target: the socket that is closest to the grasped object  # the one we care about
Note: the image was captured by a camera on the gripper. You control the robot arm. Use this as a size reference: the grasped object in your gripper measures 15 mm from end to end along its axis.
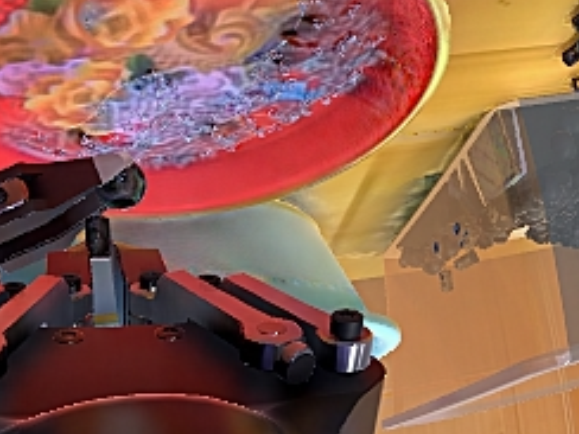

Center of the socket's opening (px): (121, 203)
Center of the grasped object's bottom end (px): (96, 212)
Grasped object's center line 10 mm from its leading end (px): (98, 242)
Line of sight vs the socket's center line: 67°
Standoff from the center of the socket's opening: 7.1 mm
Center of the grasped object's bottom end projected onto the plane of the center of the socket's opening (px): (96, 192)
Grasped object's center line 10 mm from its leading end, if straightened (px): (97, 241)
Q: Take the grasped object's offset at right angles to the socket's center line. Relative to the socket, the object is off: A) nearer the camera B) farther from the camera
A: A
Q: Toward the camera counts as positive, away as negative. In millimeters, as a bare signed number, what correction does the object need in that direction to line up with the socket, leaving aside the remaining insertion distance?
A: -10.1
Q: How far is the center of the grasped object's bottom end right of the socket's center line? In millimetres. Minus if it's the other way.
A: -8.4
